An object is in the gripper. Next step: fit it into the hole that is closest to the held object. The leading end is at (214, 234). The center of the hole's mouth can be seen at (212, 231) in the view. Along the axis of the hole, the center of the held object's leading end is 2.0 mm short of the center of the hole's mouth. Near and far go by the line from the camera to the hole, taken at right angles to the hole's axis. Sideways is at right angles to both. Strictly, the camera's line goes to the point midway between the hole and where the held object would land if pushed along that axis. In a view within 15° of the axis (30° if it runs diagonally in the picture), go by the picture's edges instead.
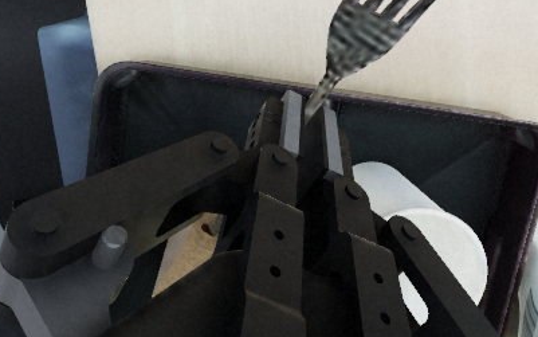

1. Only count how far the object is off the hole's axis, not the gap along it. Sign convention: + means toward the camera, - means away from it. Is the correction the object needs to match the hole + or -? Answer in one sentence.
The correction is -.
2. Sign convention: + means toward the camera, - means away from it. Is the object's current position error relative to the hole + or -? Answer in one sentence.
The error is +.
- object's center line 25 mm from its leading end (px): (234, 207)
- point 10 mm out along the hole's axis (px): (219, 221)
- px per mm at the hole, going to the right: 2.0
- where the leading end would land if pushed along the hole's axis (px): (213, 236)
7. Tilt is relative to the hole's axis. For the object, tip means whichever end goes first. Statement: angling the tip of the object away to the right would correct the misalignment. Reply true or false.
true
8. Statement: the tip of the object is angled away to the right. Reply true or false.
false
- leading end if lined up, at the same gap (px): (213, 229)
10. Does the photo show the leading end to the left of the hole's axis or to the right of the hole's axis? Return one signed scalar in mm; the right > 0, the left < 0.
1.7
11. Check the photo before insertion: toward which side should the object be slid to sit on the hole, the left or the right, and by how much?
The left, 1.7 mm
